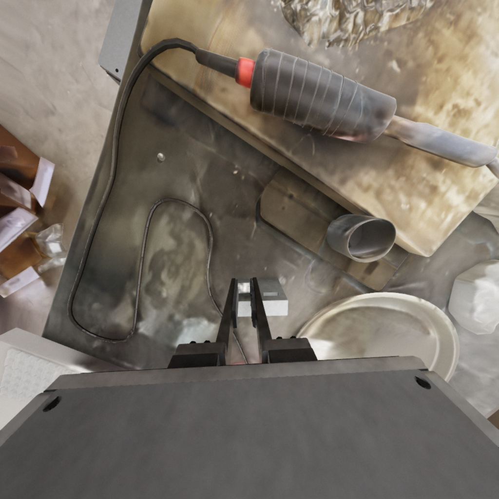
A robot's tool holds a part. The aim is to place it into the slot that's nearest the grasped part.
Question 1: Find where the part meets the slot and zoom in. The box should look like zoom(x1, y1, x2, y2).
zoom(190, 230, 290, 330)
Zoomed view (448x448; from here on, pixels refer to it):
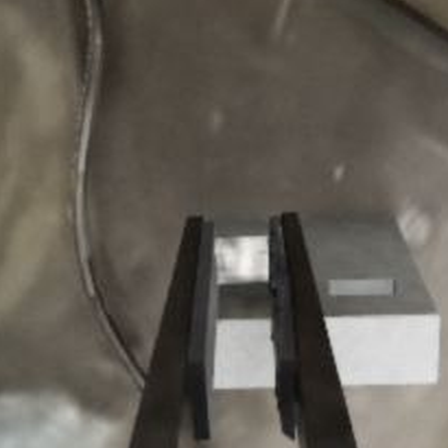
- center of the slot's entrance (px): [247, 289]
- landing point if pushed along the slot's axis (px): [245, 303]
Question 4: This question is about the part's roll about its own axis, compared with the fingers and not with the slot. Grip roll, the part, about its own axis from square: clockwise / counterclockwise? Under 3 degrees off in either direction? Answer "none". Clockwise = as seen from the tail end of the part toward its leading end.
none
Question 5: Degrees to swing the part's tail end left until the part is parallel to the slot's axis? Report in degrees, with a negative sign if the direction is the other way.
-0.7
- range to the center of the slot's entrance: 18.2 cm
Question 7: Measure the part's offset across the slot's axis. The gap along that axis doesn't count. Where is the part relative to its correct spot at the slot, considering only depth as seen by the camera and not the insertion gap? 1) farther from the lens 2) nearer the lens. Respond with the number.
2
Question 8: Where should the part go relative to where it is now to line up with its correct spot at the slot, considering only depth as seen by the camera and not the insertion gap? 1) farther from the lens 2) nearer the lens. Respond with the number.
1
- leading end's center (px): [244, 277]
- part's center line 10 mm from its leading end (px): [243, 250]
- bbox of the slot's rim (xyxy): [211, 281, 283, 298]
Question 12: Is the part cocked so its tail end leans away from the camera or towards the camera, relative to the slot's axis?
towards
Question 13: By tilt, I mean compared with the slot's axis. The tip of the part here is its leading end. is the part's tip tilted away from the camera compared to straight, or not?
yes
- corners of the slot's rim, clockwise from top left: [213, 283], [282, 281], [283, 296], [211, 298]
